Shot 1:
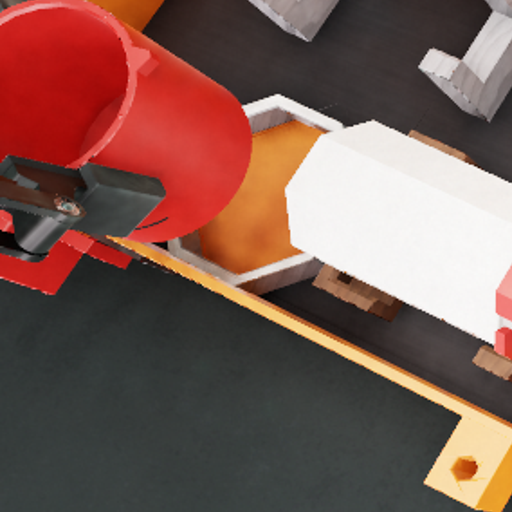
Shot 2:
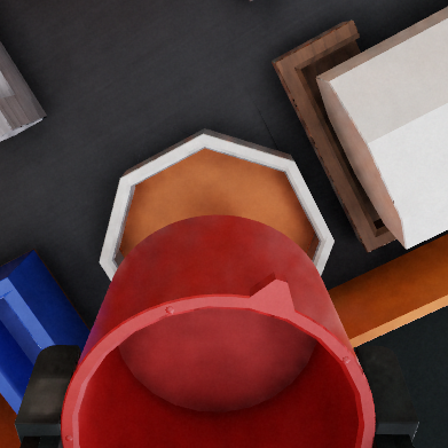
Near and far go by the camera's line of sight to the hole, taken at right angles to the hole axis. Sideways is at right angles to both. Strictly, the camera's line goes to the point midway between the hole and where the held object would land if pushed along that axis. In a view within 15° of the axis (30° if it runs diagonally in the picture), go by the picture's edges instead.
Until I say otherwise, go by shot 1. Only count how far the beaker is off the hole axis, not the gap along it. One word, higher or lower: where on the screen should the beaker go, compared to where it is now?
higher
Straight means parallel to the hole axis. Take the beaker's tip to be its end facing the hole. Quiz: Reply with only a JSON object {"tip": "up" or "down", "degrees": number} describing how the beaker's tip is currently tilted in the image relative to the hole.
{"tip": "up", "degrees": 2}
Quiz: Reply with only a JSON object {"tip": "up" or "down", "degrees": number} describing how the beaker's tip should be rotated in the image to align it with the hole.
{"tip": "down", "degrees": 2}
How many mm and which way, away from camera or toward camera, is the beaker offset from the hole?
2 mm away from the camera.
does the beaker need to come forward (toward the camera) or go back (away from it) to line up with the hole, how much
forward, 2 mm
